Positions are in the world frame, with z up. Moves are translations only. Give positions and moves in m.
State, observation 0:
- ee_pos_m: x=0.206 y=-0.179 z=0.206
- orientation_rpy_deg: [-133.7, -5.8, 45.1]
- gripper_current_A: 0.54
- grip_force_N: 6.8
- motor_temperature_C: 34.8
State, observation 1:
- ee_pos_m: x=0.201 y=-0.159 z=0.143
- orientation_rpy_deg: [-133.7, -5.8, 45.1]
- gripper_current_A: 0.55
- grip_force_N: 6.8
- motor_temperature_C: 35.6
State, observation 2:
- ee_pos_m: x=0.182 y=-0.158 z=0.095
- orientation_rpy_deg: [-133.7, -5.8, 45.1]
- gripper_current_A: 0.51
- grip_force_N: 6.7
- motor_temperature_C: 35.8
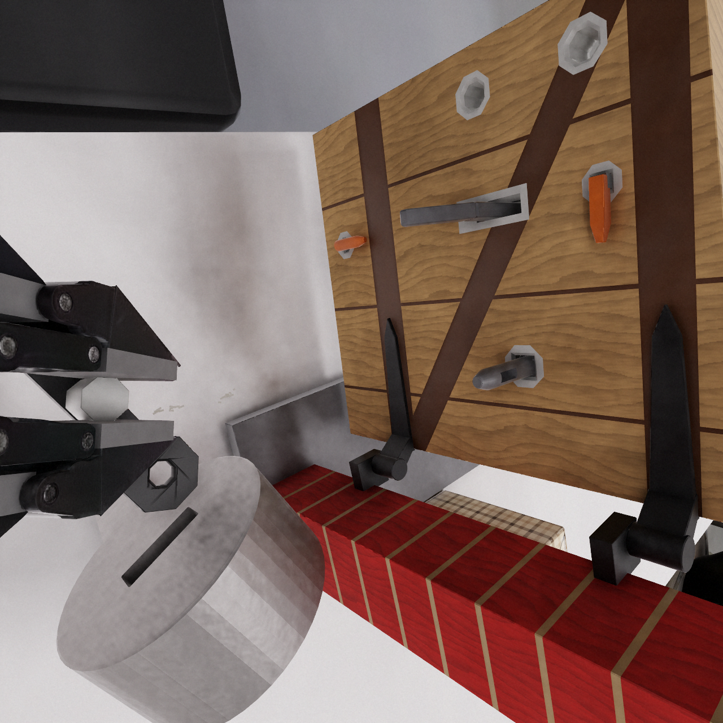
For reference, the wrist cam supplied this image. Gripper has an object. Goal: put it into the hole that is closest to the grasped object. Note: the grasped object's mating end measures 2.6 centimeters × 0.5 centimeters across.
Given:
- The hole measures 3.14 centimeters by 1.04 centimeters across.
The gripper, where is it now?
x=0.182 y=-0.158 z=0.095

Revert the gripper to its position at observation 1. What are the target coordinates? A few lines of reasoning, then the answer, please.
Now at x=0.182 y=-0.158 z=0.095
Move by x=0.019 y=-0.001 z=0.048
x: 0.182 + 0.019 = 0.201
y: -0.158 - 0.001 = -0.159
z: 0.095 + 0.048 = 0.143
Final answer: x=0.201 y=-0.159 z=0.143
